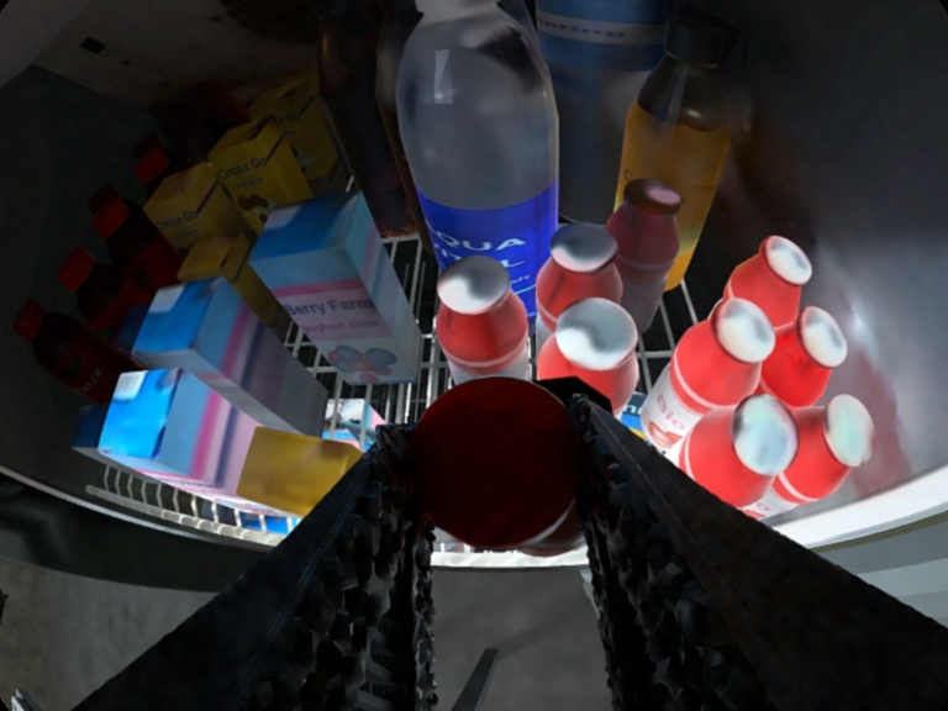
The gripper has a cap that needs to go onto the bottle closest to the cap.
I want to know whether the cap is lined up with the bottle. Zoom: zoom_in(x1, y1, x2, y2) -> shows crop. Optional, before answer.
zoom_in(310, 331, 690, 711)
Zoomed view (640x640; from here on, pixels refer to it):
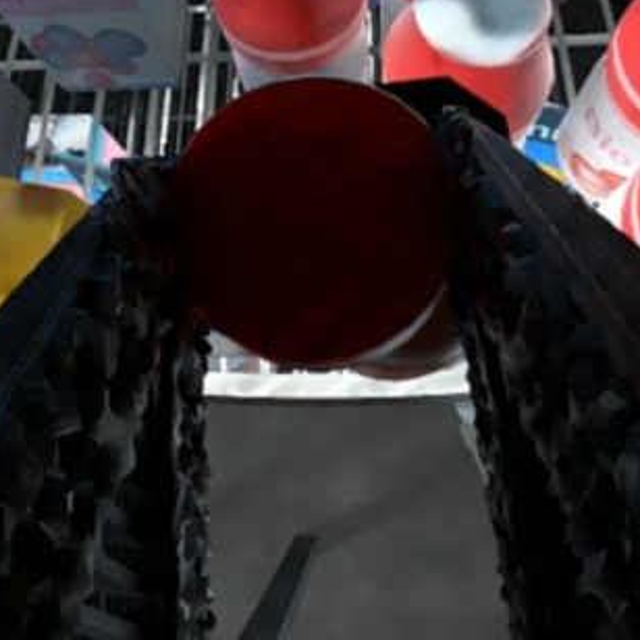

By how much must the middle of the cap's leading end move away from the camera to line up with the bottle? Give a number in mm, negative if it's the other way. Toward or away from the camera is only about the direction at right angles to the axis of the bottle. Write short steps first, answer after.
Bottom at [320, 240], bottle at [423, 158]
Gap along the axis ≈ 3.7 mm
Pushed straight on, it lands at [322, 246]
Its miss has a component of 89.4 px toward the camera
Scale that way ≈ 7.72 px/mm
Offset = 89.4 / 7.72 = 11.6 mm
Answer: 11.6

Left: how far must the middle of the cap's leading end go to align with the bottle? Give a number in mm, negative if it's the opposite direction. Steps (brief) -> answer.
Bottom at [320, 240], bottle at [423, 158]
Gap along the axis ≈ 3.7 mm
Pushed straight on, it lands at [322, 246]
Its miss has a component of 99.3 px left
Scale that way ≈ 8.08 px/mm
Offset = 99.3 / 8.08 = 12.3 mm
Answer: -12.3

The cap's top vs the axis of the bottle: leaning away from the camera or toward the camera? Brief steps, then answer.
If it were straight, the cap would be seen about 14° from end-on
It's seen about 11° from end-on
Its top leans 14 - 11 = 3° toward the camera, so its bottom points away from the camera
Answer: toward

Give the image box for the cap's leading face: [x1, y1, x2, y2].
[191, 116, 452, 371]

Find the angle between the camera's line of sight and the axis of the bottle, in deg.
20°

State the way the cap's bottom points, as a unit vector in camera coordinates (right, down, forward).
[0.13, 0.45, 0.89]
